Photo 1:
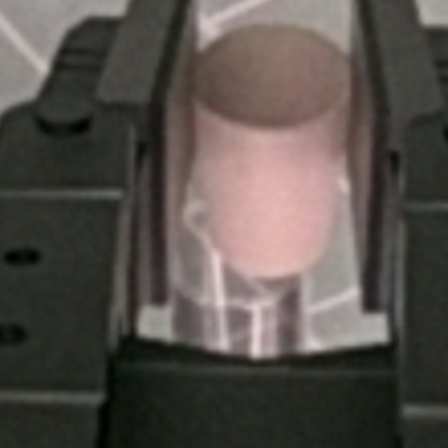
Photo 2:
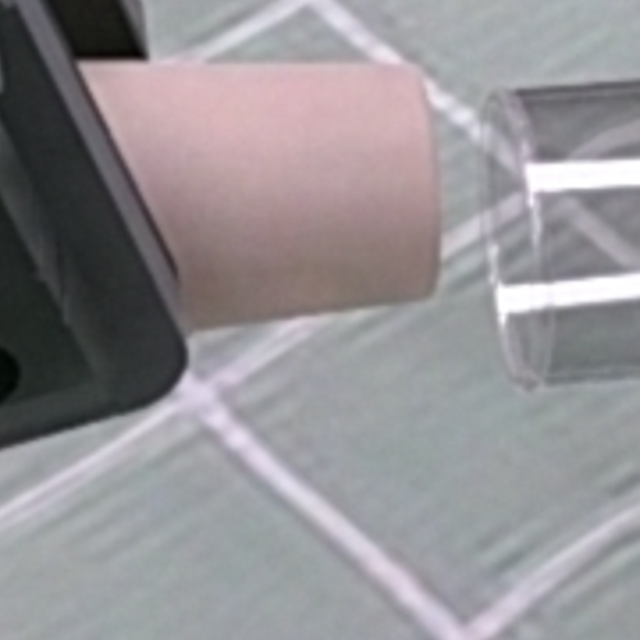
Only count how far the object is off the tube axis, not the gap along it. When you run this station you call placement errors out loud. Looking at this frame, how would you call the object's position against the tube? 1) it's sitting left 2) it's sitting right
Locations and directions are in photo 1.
2

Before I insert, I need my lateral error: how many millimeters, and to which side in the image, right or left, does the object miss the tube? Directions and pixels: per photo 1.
4 mm, right

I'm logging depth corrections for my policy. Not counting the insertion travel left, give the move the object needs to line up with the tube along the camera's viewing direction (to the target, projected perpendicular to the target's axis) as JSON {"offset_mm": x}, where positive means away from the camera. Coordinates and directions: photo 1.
{"offset_mm": 2}

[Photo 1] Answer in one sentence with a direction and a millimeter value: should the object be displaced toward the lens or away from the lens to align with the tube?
It should be displaced 2 mm away from the lens.

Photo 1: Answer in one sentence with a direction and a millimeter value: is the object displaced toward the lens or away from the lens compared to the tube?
It is displaced 2 mm toward the lens.
